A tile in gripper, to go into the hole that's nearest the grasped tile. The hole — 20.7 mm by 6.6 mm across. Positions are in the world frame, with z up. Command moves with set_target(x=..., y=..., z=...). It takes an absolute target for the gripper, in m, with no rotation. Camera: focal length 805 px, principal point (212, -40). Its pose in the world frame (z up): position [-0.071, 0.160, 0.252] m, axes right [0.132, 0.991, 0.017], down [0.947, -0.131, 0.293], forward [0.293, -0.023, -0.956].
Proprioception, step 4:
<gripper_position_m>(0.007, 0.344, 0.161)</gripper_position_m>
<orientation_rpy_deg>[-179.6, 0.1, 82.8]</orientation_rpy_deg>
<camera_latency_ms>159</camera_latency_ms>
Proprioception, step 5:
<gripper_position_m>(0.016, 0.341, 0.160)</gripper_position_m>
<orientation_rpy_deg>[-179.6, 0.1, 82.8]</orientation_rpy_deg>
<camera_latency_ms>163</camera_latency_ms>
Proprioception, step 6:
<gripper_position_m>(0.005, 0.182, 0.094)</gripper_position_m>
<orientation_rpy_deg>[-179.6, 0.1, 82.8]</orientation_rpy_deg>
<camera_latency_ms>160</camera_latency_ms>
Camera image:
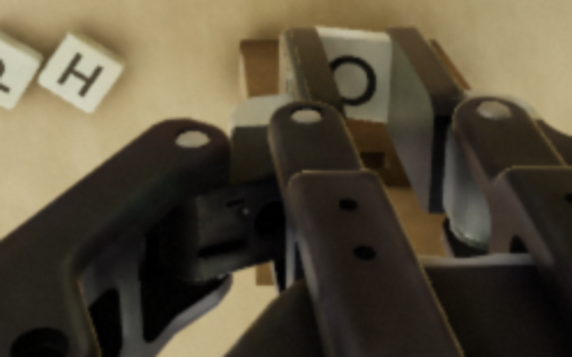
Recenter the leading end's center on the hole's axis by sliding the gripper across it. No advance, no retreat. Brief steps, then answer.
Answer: Now at (0.005, 0.182, 0.094)
Move by (0.000, -0.002, 0.004)
x: 0.005 + 0.000 = 0.005
y: 0.182 - 0.002 = 0.180
z: 0.094 + 0.004 = 0.098
Answer: set_target(x=0.005, y=0.180, z=0.098)

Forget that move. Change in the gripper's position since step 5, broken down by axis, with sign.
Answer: (-0.011, -0.159, -0.066)
